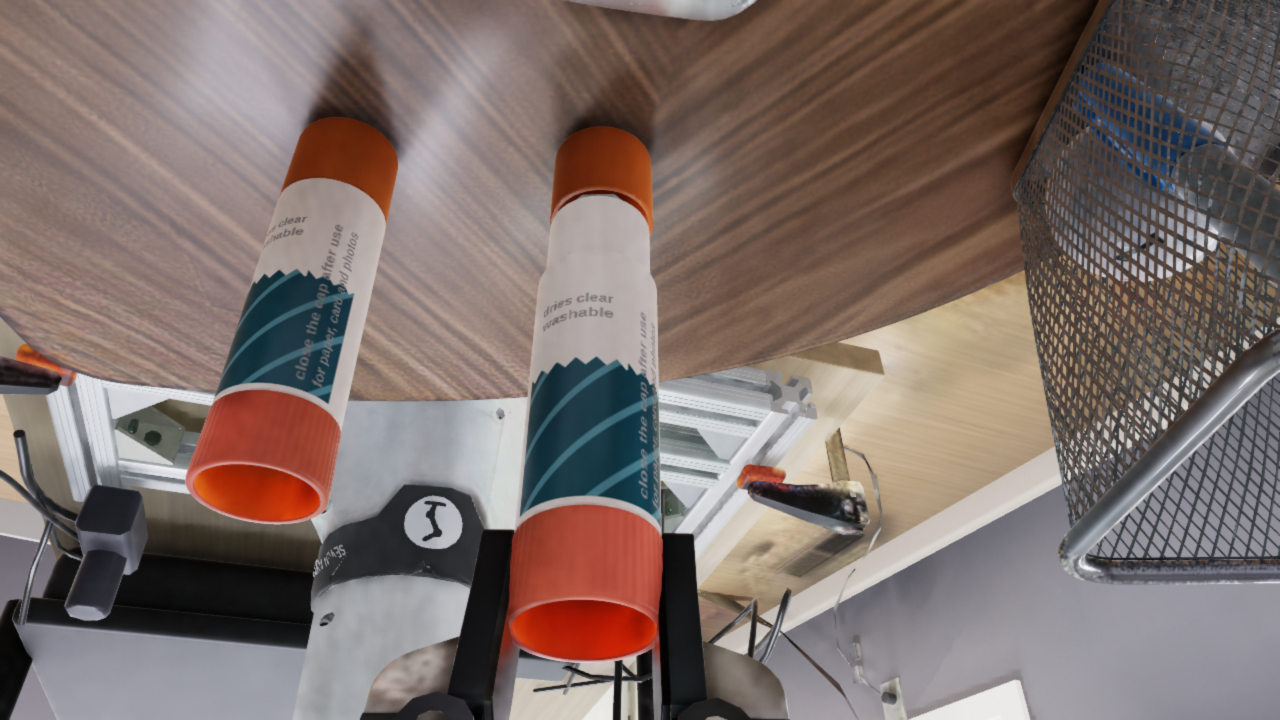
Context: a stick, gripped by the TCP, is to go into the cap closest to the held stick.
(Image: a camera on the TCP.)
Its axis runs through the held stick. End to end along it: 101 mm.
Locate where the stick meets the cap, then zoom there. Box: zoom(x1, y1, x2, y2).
zoom(270, 0, 880, 610)
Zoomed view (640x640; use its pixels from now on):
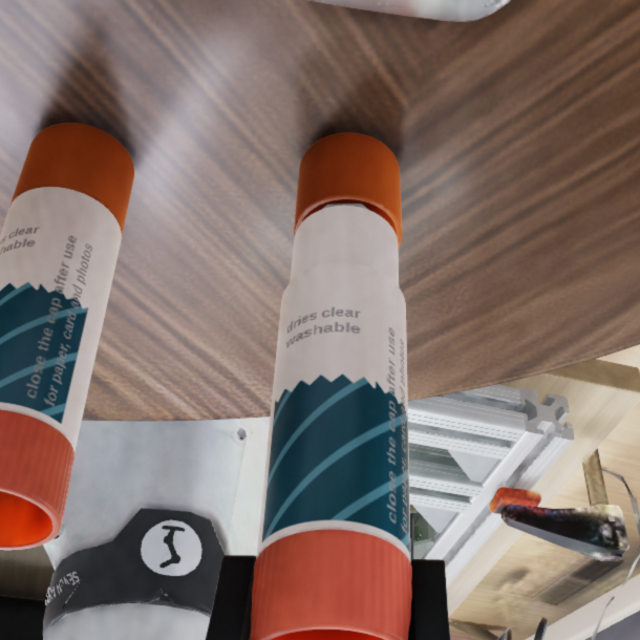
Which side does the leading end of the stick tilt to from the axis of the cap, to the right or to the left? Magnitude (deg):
right, 1°
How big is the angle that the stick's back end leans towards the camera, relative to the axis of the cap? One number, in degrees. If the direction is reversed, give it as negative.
4
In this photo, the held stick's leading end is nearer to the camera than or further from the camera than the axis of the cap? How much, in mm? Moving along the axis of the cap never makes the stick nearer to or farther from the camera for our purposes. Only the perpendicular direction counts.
nearer, 11.7 mm
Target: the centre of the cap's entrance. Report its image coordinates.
(348, 235)
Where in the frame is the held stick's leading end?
(346, 234)
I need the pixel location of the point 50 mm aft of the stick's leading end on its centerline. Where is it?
(339, 407)
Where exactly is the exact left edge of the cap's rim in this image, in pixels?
(298, 233)
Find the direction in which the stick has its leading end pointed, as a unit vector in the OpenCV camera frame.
[0.00, -0.77, 0.64]
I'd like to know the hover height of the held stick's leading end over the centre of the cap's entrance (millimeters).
11.2 mm
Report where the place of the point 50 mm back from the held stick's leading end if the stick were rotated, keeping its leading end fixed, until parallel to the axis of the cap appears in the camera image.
(341, 417)
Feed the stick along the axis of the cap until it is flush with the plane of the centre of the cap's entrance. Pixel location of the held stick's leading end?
(347, 199)
